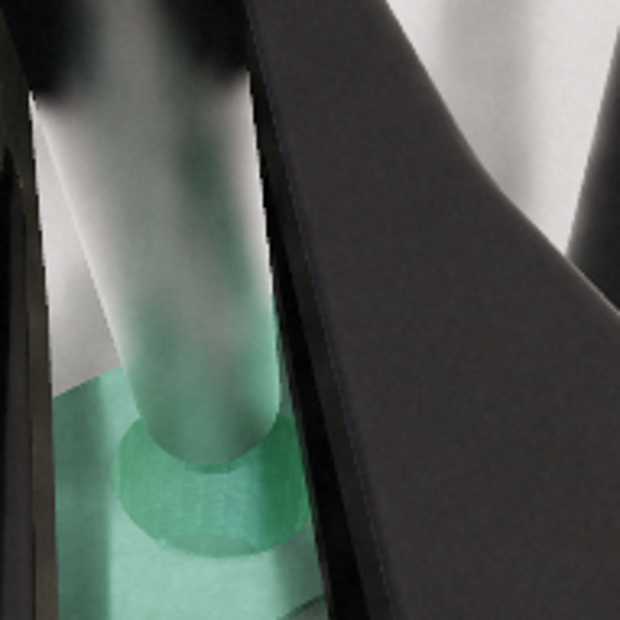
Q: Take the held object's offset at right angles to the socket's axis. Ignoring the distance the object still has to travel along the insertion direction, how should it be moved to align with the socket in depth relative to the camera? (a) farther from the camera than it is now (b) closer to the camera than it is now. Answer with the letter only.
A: b
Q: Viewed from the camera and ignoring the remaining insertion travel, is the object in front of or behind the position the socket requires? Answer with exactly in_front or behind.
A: behind
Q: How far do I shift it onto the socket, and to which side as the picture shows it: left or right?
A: 1 mm to the right
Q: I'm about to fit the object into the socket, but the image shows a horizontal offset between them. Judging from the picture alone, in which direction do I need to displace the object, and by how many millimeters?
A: Right, 1 mm.
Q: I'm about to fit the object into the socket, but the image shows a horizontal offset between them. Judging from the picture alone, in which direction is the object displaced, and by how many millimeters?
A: Left, 1 mm.
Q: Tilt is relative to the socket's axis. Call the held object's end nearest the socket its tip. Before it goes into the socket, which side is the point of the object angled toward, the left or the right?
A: It's angled toward the right.
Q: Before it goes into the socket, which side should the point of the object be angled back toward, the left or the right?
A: It should be angled back toward the left.
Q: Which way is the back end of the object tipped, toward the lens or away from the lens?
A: Toward the lens
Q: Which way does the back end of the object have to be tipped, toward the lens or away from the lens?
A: Away from the lens
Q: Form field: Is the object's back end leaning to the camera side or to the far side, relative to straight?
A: The back end leans 27° to the camera side.
